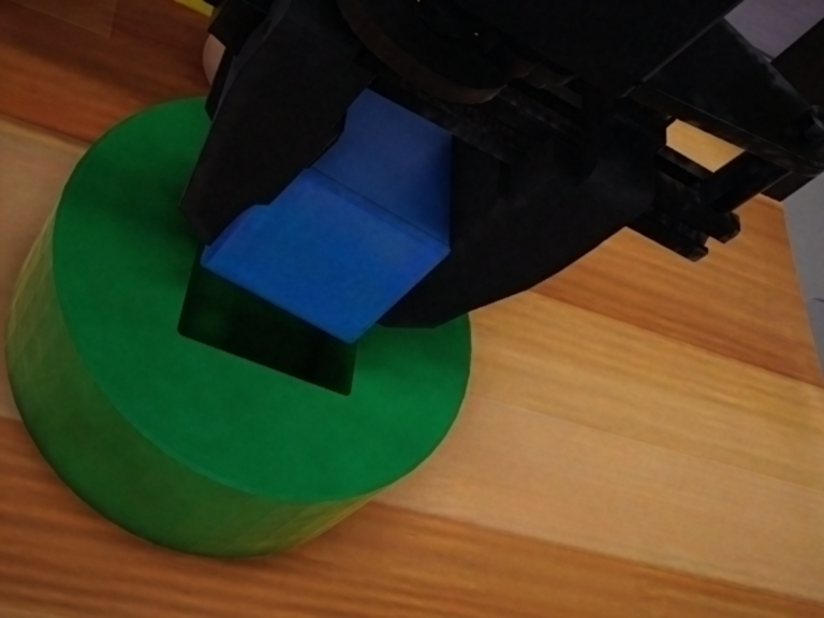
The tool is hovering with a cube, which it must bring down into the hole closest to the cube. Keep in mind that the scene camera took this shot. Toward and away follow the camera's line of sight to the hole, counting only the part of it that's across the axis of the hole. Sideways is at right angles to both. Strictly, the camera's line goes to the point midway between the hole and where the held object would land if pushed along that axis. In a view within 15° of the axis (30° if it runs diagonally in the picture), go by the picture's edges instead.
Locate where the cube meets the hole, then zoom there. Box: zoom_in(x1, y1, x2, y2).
zoom_in(60, 0, 510, 450)
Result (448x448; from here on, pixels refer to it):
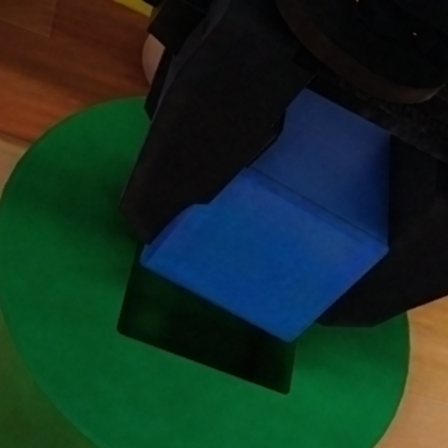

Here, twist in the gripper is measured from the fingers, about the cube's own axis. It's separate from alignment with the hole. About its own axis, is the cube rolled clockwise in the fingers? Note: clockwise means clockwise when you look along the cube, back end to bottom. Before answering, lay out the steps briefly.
Across its bottom, its midline runs from (158, 200) to (303, 279)
Square in the fingers, that would run from (157, 206) to (304, 273)
So it's rolled about 6° clockwise
Answer: yes

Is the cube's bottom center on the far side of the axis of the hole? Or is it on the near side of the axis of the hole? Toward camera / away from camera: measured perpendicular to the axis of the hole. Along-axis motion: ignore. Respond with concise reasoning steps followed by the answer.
Bottom at (232, 240), hole at (220, 282)
Gap along the axis ≈ 6.0 mm
Pushed straight in, it lands at (218, 258)
Its miss has a component of 16.6 px to the far side
Scale that way ≈ 4.5 px/mm
Offset = 16.6 / 4.5 = 3.7 mm
Answer: far side

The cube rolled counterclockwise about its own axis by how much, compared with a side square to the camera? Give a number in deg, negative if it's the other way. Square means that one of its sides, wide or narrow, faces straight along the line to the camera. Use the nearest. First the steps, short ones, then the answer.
Across its bottom, its midline runs from (158, 200) to (303, 279)
Square to the camera, that would run from (169, 183) to (295, 297)
So it's rolled about 19° counterclockwise
Answer: 19

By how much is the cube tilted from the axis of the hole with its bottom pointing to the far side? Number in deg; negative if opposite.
-6

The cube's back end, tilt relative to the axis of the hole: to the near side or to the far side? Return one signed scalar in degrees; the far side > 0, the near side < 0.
6

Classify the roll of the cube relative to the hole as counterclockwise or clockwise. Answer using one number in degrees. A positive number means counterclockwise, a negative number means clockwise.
-6

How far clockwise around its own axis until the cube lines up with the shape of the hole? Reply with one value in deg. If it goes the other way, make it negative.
-6

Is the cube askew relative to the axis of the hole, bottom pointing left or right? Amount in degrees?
left, 1 deg

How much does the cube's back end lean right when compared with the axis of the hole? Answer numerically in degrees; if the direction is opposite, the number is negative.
1
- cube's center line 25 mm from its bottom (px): (311, 154)
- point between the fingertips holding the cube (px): (246, 226)
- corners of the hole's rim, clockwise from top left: (155, 172), (311, 239), (288, 396), (115, 332)
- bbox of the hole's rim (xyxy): [115, 172, 311, 396]
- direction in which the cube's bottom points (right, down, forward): [-0.56, 0.50, 0.66]
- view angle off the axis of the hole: 39 deg
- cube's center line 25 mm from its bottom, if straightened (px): (301, 161)
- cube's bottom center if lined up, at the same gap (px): (235, 265)
